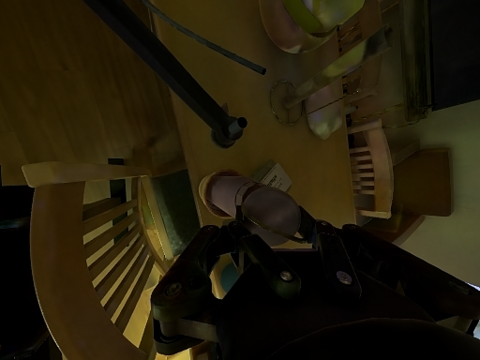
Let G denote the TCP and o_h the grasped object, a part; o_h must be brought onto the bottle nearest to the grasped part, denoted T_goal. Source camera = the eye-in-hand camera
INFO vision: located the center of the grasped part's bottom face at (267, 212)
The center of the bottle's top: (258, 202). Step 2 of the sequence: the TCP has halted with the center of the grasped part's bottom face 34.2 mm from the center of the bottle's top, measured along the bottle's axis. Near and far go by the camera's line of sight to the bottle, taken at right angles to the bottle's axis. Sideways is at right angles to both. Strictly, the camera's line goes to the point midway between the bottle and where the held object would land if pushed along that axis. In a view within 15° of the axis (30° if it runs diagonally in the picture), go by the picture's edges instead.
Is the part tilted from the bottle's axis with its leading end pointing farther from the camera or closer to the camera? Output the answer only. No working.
Farther
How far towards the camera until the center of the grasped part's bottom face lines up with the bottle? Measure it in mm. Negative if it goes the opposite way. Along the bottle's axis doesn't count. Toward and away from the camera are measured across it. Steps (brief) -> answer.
Leading end at (267, 212), bottle at (258, 202)
Gap along the axis ≈ 34.2 mm
Pushed straight on, it lands at (252, 207)
Its miss has a component of 4.4 px closer to the camera
Scale that way ≈ 0.64 px/mm
Offset = 4.4 / 0.64 = 6.9 mm
=> -6.9
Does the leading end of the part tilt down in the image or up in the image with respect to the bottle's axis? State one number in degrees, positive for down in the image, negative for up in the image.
-14
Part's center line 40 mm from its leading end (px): (278, 230)
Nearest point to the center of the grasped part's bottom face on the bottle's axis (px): (274, 207)
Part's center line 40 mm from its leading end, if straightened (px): (296, 223)
